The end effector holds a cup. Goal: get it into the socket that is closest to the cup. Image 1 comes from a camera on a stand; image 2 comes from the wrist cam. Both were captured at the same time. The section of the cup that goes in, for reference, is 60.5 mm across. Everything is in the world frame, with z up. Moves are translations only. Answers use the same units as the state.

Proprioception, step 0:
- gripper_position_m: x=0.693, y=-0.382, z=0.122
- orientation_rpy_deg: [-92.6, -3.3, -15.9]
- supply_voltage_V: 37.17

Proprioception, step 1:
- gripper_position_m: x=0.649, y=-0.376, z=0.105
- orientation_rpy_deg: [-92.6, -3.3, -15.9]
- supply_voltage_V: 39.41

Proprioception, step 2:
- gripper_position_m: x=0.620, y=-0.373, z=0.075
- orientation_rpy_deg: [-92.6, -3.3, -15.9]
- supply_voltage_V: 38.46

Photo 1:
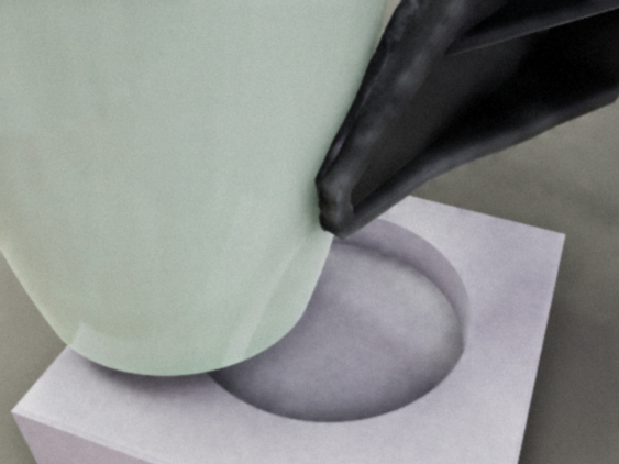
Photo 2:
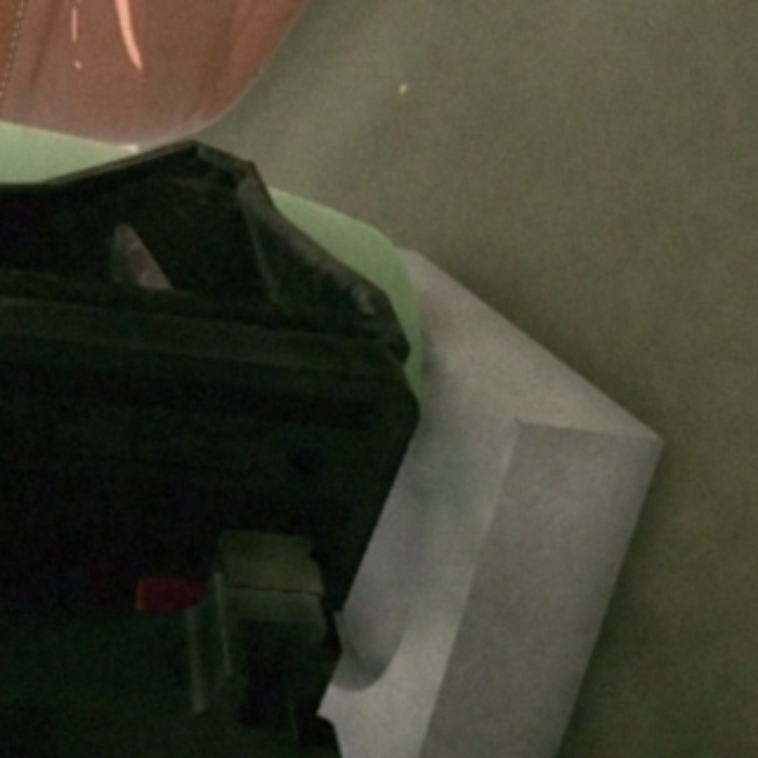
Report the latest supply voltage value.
38.46 V
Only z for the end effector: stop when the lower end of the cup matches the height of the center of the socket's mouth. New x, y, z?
x=0.620, y=-0.373, z=0.072
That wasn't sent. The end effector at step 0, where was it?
x=0.693, y=-0.382, z=0.122
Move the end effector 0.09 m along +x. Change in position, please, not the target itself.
x=0.090, y=0.000, z=0.000
